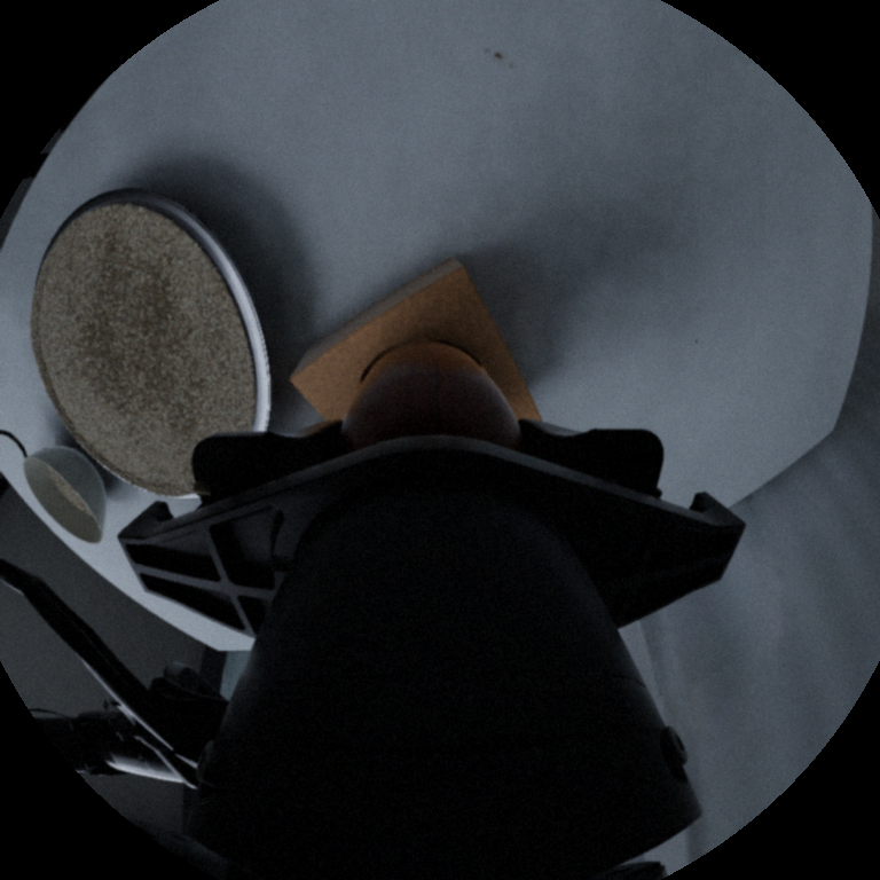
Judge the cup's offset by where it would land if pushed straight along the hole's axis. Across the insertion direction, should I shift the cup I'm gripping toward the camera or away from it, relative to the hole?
I should shift it away from the camera.
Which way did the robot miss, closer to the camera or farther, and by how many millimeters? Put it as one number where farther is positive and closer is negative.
-8 mm
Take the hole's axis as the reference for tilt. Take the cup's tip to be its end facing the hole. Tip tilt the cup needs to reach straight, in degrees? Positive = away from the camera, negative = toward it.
+3°
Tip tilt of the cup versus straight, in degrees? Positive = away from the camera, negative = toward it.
-3°
